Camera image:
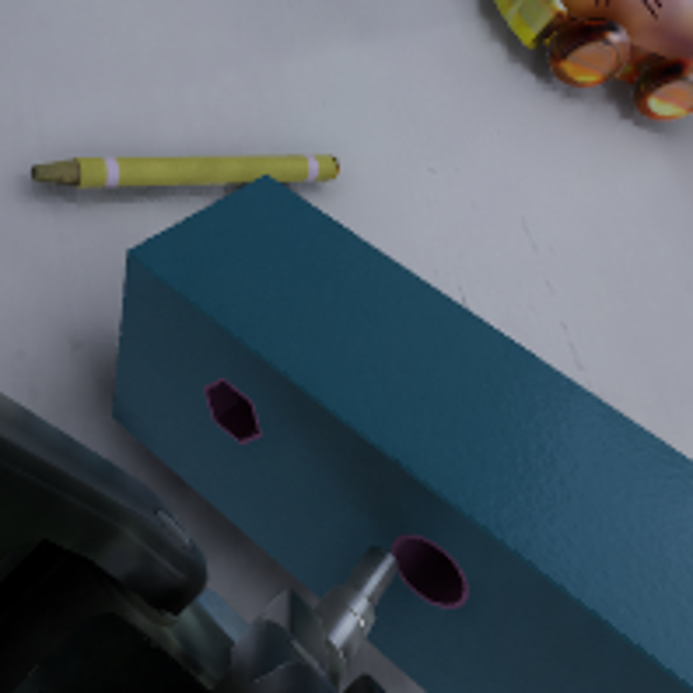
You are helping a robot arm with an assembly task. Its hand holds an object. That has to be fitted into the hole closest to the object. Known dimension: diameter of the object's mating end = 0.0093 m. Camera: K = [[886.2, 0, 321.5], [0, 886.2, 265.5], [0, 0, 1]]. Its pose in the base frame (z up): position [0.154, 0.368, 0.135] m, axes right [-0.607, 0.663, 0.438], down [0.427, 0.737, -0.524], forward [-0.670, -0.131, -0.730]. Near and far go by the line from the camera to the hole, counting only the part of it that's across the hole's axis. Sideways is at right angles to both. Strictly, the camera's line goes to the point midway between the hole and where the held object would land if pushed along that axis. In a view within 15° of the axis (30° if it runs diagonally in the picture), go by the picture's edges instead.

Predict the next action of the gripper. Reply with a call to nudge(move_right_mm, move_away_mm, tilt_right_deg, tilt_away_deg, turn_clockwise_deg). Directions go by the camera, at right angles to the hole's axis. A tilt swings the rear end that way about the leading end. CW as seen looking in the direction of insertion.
nudge(7.1, 2.0, -5, 6, 0)
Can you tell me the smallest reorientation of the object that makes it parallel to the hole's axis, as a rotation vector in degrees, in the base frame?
[0, 7, -4]
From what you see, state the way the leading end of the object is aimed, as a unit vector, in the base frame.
[-0.99, -0.07, -0.12]
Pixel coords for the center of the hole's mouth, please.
(428, 571)
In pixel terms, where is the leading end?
(382, 560)
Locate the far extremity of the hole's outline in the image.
(414, 588)
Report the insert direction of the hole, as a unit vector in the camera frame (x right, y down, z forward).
[0.61, -0.43, 0.67]
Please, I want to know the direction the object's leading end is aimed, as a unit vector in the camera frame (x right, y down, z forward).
[0.50, -0.41, 0.76]
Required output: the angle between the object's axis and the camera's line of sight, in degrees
51 degrees
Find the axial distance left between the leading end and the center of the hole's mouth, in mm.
5.9 mm
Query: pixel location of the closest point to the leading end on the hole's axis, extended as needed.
(410, 594)
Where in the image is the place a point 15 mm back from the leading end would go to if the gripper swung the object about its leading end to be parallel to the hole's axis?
(329, 621)
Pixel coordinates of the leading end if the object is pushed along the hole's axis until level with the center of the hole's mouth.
(401, 538)
